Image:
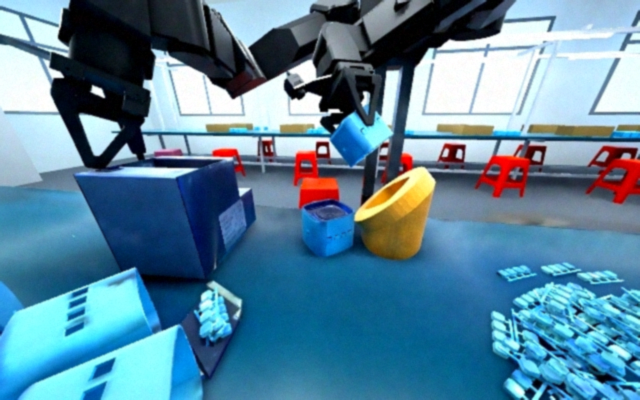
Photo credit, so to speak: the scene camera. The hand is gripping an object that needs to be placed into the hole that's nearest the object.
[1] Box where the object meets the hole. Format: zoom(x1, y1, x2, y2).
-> zoom(330, 100, 470, 240)
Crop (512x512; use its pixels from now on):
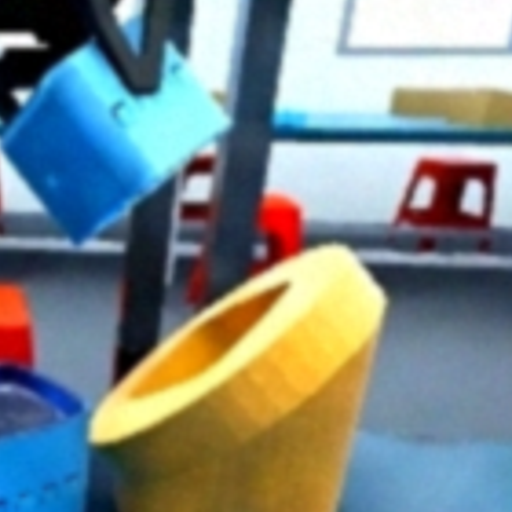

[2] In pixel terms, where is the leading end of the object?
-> (151, 189)

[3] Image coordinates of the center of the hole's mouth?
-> (204, 343)

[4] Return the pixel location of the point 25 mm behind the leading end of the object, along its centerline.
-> (119, 148)

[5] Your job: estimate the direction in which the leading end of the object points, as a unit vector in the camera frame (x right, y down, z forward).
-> [0.61, 0.79, 0.01]

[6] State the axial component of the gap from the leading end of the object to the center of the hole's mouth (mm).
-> 72.7 mm

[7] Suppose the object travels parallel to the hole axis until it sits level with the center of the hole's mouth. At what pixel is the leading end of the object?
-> (247, 306)

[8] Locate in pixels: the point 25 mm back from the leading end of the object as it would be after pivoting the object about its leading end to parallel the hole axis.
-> (117, 149)

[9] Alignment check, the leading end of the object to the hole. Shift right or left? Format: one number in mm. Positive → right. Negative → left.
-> -25.9

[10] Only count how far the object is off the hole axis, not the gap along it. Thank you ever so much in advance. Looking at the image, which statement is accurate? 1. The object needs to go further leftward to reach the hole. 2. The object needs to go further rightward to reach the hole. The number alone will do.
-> 1

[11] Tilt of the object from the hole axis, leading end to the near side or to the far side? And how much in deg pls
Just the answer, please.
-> Near side, 2°

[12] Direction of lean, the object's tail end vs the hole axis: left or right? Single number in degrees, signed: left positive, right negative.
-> -2
